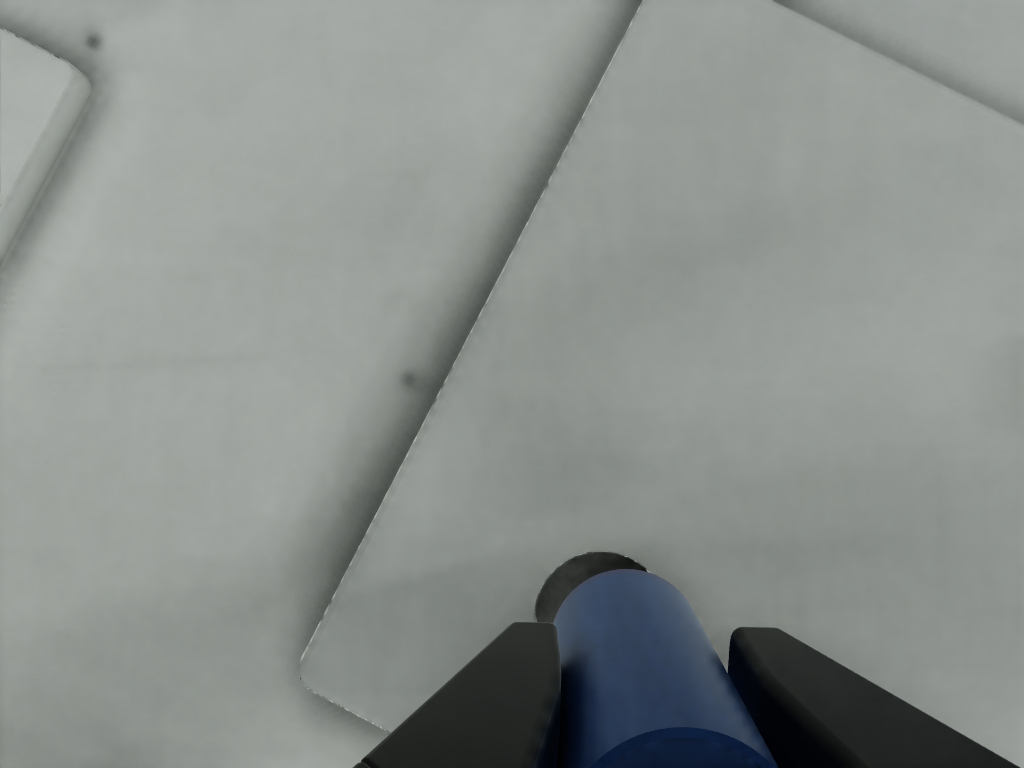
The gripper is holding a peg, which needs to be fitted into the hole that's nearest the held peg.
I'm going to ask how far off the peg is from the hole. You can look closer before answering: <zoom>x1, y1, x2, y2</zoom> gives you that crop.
<zoom>380, 438, 710, 768</zoom>
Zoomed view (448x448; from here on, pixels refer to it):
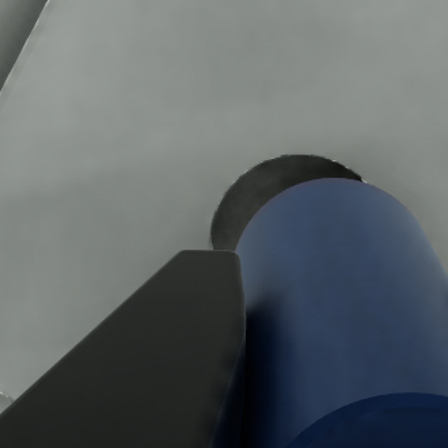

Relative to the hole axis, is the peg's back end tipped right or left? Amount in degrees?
right, 1°

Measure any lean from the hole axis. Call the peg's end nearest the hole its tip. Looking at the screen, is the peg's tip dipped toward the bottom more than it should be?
No

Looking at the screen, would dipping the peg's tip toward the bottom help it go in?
Yes

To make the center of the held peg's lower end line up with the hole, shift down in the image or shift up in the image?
down

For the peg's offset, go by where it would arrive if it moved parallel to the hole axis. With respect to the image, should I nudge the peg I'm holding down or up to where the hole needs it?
down

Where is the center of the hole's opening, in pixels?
(300, 246)

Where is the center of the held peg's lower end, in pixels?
(332, 276)

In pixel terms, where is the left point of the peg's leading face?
(231, 276)

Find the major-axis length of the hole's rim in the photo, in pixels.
184 px

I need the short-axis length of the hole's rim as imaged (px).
181 px

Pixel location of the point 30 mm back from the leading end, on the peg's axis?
(376, 411)

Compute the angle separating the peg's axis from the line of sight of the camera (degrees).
16°

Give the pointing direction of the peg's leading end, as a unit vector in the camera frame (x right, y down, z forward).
[0.01, -0.06, 1.00]

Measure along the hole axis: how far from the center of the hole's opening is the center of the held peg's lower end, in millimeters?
Hard to tell when looking along the axis: probably 19 to 36 mm. A side view would settle it.

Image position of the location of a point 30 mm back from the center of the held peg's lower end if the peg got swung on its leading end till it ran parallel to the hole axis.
(368, 357)

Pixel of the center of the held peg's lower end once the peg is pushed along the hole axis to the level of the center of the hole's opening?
(315, 237)

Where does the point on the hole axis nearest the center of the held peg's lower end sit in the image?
(315, 286)
